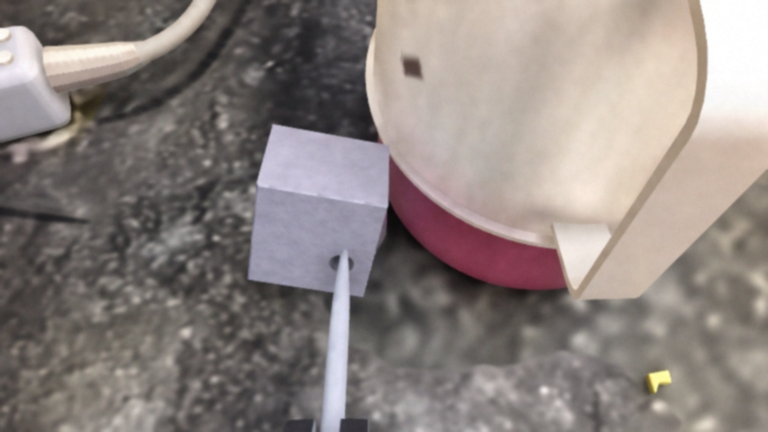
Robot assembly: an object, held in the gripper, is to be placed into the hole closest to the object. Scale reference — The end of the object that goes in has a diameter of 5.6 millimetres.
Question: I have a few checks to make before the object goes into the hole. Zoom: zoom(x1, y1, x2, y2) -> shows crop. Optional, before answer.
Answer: zoom(290, 220, 410, 340)
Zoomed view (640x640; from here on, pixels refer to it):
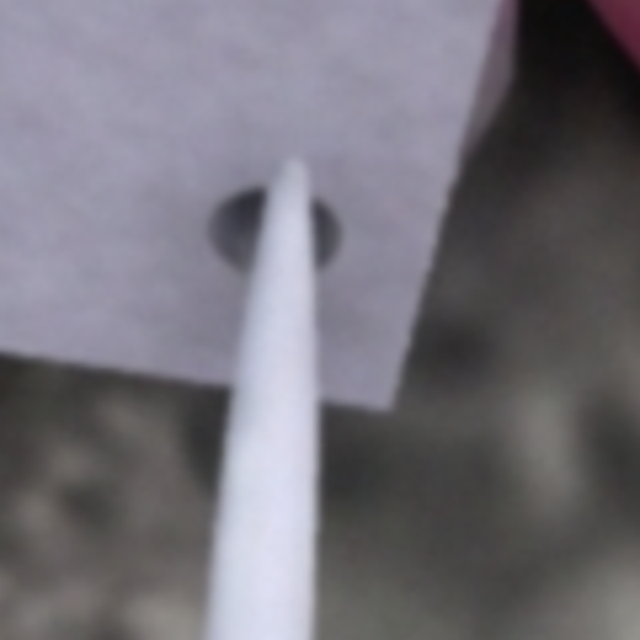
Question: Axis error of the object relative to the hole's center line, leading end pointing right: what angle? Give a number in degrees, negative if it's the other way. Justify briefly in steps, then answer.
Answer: Leading end at (290, 172)
30 mm back along its center line: (263, 557)
If it were straight, that would be at (254, 546)
The difference has a component of 9.6 px right
At about 17.88 px/mm, that's 9.6 / 17.88 = 0.5 mm
Its rear end leans asin(0.5 / 30) = 1° that way, so its leading end points left
=> -1
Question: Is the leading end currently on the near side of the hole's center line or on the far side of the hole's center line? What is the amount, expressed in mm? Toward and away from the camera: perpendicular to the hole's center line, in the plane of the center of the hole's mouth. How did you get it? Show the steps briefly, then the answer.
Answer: Leading end at (290, 172), hole at (275, 233)
Gap along the axis ≈ 0.5 mm
Pushed straight in, it lands at (290, 167)
Its miss has a component of 66.8 px to the near side
Scale that way ≈ 11.26 px/mm
Offset = 66.8 / 11.26 = 5.9 mm
=> 5.9 mm to the near side
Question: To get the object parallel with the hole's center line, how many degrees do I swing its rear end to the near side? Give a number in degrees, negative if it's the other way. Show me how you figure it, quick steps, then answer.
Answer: If it were straight, the object would be seen about 44° from end-on
It's seen about 46° from end-on
Its rear end leans 46 - 44 = 2° to the far side, so its leading end points to the near side
=> 2
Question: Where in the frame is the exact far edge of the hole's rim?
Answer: (271, 276)
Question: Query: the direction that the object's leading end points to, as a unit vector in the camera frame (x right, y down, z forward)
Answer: [0.00, -0.68, 0.73]
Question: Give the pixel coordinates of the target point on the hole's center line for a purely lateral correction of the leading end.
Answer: (274, 238)
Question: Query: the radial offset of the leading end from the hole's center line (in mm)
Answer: 6.0
